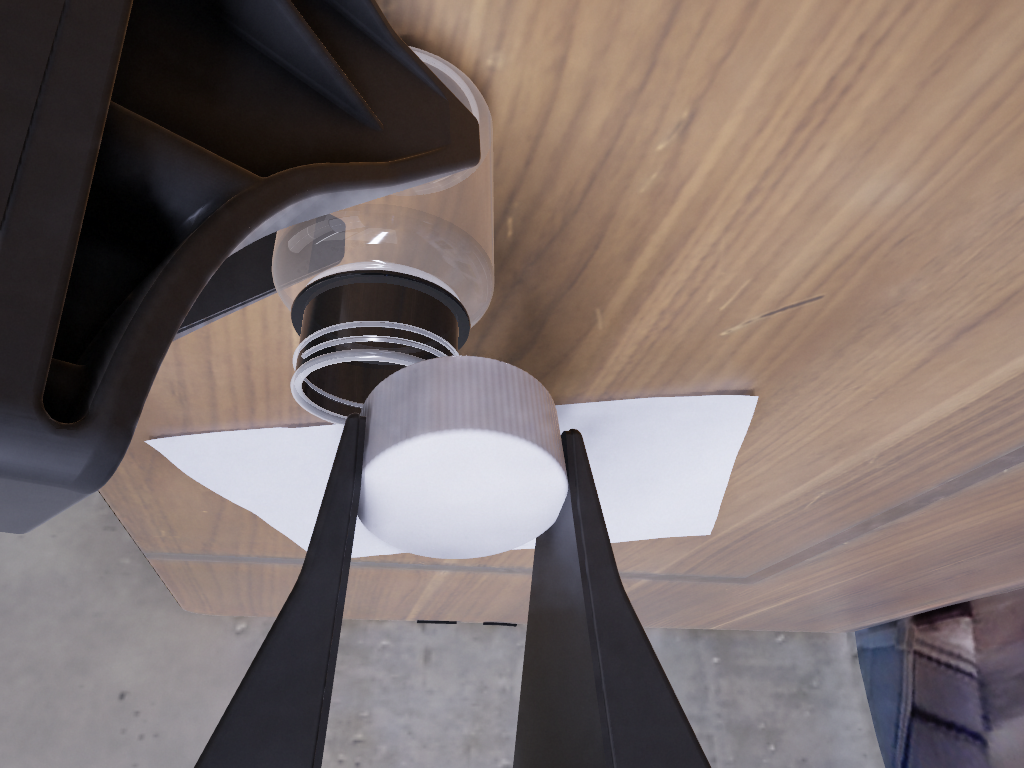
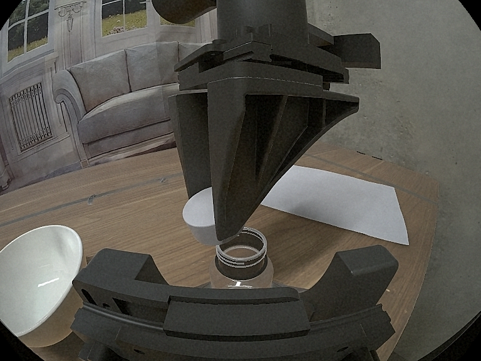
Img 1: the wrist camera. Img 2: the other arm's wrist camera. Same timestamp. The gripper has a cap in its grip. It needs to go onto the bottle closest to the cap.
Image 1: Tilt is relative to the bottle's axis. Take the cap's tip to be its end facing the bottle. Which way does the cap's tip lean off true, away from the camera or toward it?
Away
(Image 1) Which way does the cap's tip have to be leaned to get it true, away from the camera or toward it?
Toward
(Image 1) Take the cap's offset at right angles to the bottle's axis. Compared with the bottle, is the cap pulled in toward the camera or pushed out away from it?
Pulled in
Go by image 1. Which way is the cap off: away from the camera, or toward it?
toward
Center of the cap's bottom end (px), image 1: (455, 421)
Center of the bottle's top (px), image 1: (376, 398)
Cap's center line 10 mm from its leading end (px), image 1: (457, 463)
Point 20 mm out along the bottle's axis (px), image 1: (368, 495)
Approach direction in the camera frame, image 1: [-0.02, -0.88, 0.47]
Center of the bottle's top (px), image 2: (241, 241)
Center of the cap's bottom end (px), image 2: (218, 225)
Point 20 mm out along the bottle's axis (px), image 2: (241, 215)
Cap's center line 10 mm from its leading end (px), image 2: (214, 214)
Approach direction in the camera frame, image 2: [0.01, 0.91, 0.40]
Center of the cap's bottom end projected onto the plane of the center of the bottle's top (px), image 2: (219, 233)
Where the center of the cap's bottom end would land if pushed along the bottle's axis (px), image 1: (456, 388)
